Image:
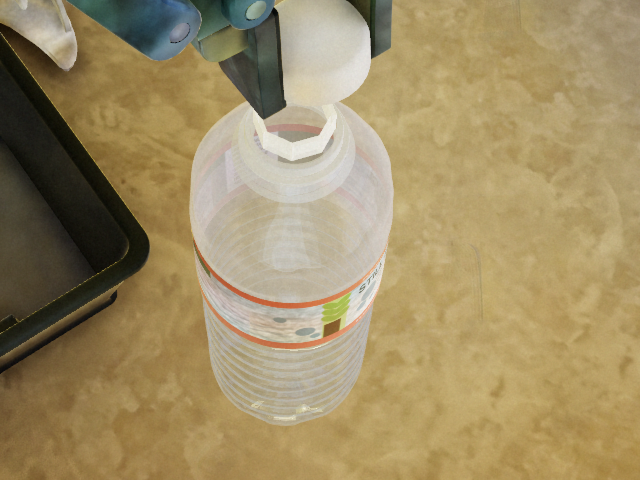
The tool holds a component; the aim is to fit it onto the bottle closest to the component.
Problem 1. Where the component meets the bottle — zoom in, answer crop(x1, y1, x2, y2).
crop(180, 0, 410, 230)
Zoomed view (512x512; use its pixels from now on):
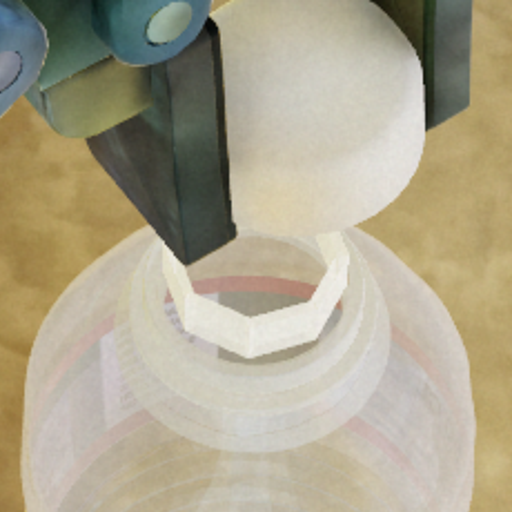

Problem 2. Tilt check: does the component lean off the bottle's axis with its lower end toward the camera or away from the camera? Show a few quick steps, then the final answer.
If it were straight, the component would be seen about 35° from end-on
It's seen about 37° from end-on
Its top leans 37 - 35 = 2° away from the camera, so its lower end points toward the camera
Final answer: toward

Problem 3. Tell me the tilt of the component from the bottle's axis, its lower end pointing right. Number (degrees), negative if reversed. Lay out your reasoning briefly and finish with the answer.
Lower end at [299, 135]
10 mm back along its center line: [296, 79]
If it were straight, that would be at [302, 82]
The difference has a component of 6.1 px left
At about 9.14 px/mm, that's 6.1 / 9.14 = 0.7 mm
Its top leans asin(0.7 / 10) = 4° that way, so its lower end points right
Final answer: +4

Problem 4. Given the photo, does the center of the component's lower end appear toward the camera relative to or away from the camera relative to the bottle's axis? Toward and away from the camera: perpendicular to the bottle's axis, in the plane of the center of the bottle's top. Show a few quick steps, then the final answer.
Lower end at [299, 135], bottle at [256, 248]
Gap along the axis ≈ 31.1 mm
Pushed straight on, it lands at [291, 280]
Its miss has a component of 30.7 px toward the camera
Scale that way ≈ 6.92 px/mm
Offset = 30.7 / 6.92 = 4.4 mm
Final answer: toward
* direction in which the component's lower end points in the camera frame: [0.03, 0.48, 0.88]
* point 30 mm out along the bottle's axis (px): [260, 106]
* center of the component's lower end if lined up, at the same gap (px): [261, 100]
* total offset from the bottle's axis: 6.3 mm
